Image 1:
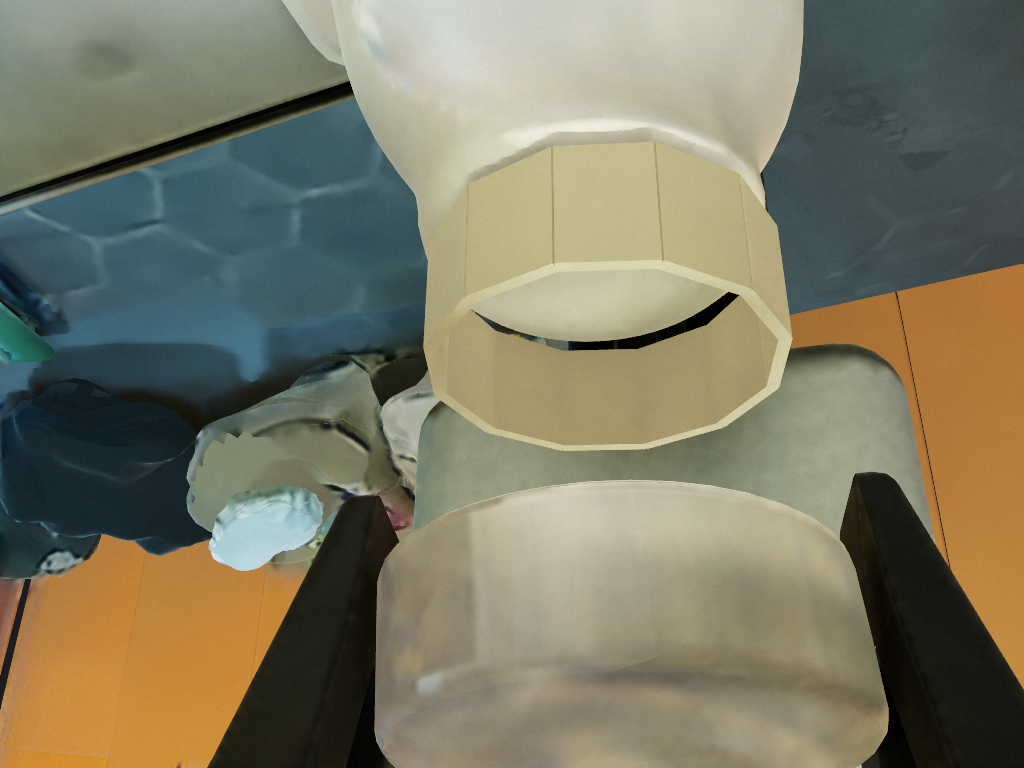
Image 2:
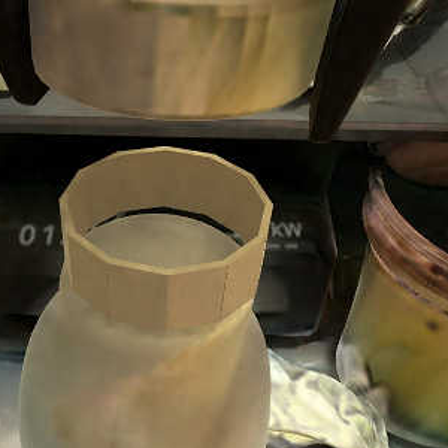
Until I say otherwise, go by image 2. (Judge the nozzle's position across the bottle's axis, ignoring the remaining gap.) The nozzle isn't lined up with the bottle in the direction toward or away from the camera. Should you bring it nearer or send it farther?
Nearer
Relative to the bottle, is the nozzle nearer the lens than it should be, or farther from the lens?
Farther
